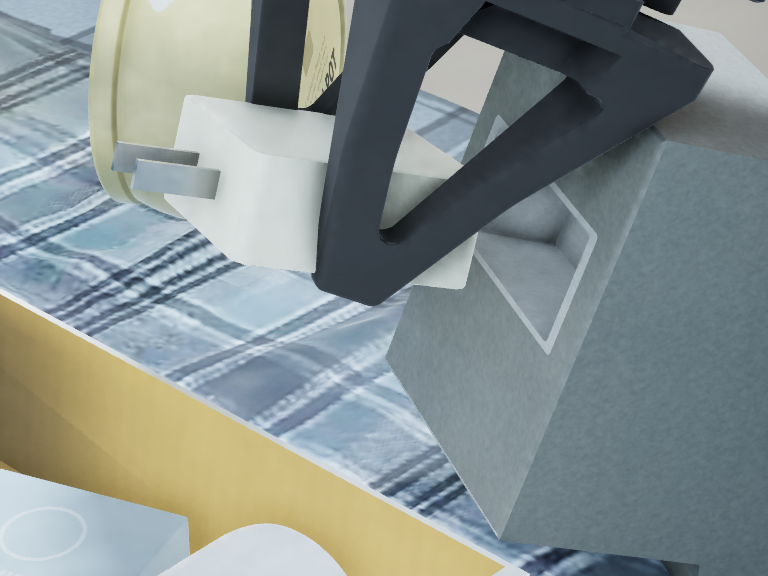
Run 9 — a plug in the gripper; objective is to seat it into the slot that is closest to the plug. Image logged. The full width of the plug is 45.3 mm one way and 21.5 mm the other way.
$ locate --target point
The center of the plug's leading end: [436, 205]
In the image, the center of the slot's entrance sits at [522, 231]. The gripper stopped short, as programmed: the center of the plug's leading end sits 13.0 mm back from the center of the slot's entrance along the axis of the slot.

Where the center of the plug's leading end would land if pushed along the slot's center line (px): [493, 215]
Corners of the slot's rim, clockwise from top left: [500, 124], [590, 235], [545, 343], [459, 227]
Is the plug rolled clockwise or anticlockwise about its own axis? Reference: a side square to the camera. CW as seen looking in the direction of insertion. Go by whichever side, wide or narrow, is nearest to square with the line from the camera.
Clockwise
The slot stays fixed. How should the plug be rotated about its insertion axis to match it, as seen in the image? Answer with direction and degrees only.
clockwise 11.3 degrees
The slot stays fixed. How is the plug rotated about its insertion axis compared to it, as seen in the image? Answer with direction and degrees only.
counterclockwise 11.3 degrees
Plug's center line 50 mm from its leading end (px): [201, 174]
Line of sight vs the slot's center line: 61.4°
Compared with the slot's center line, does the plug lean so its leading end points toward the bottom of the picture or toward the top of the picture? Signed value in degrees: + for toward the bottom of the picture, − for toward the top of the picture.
-2.6
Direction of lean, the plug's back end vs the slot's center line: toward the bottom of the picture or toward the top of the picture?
Down
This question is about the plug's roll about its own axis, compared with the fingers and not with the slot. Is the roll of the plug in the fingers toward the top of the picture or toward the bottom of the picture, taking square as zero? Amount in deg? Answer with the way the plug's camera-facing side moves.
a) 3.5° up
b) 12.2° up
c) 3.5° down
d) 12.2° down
b
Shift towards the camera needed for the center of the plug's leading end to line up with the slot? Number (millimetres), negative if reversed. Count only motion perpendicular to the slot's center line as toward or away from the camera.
12.9
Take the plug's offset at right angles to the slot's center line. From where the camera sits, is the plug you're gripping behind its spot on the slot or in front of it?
Behind
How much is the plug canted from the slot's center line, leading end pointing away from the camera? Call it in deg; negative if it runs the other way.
-1.1
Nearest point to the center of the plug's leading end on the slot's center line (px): [464, 220]
